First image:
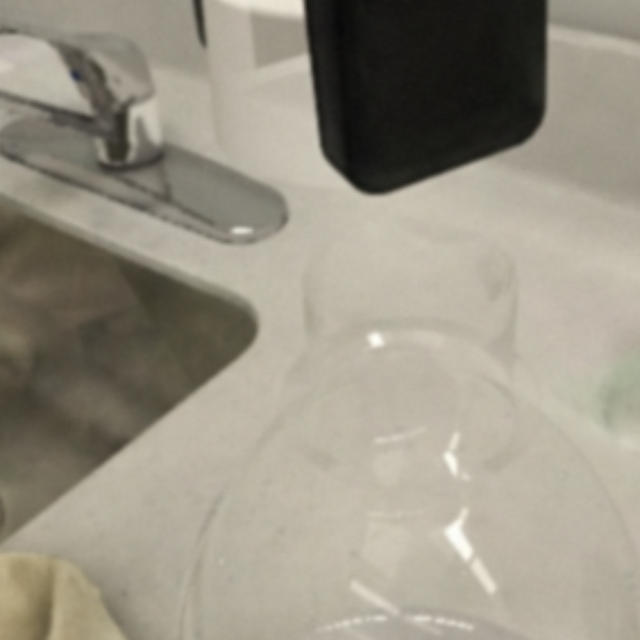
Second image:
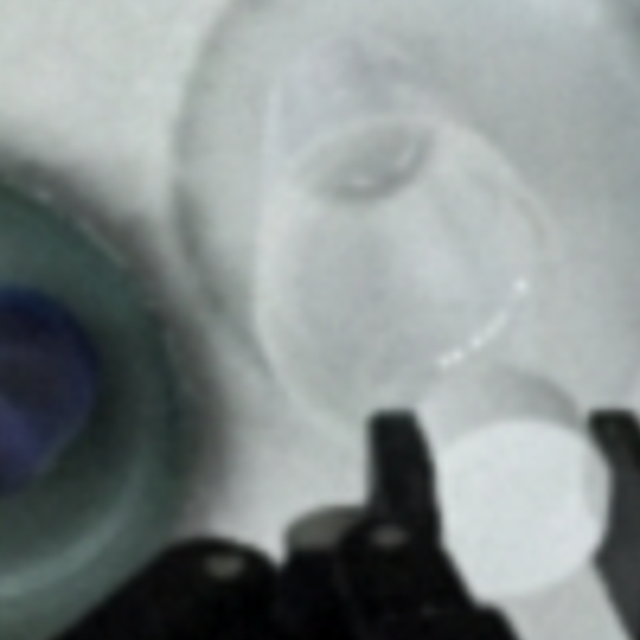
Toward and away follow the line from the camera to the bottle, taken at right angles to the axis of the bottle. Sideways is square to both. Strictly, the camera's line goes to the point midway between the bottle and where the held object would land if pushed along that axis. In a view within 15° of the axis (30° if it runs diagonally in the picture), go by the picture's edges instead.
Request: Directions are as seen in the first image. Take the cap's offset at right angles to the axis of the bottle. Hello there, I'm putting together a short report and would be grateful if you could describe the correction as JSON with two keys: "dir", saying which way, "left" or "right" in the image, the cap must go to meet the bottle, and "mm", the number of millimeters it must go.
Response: {"dir": "right", "mm": 6.4}
